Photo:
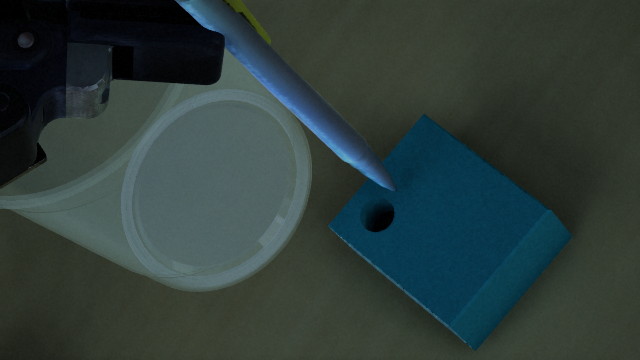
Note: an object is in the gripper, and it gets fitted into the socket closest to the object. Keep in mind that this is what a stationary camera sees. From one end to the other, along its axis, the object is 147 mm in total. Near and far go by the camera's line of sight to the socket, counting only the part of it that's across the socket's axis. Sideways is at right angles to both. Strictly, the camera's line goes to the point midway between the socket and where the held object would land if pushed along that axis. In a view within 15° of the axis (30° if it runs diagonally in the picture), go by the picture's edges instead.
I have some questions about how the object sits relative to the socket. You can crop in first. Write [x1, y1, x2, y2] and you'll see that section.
[320, 130, 460, 270]
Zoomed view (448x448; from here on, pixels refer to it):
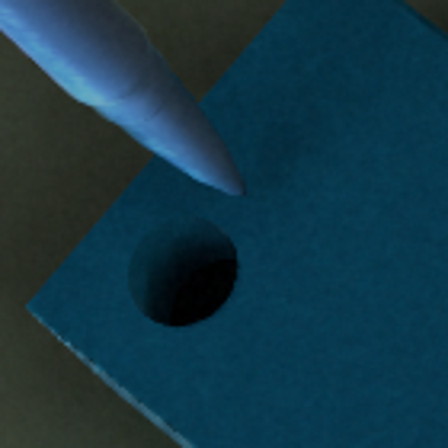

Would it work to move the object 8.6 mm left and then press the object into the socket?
Yes. It's already straight, so go ahead.

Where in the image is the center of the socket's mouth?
[182, 271]

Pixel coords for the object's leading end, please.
[242, 193]

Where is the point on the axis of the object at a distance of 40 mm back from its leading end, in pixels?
[66, 18]

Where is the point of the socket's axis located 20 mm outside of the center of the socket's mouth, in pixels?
[100, 188]

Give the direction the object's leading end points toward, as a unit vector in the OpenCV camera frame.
[0.40, 0.37, 0.84]

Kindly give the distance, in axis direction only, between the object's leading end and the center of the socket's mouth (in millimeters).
1.3 mm

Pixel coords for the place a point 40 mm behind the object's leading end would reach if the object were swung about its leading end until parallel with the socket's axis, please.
[75, 18]

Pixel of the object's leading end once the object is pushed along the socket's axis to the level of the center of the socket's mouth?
[247, 198]

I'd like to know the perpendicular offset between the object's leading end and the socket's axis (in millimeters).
8.6 mm
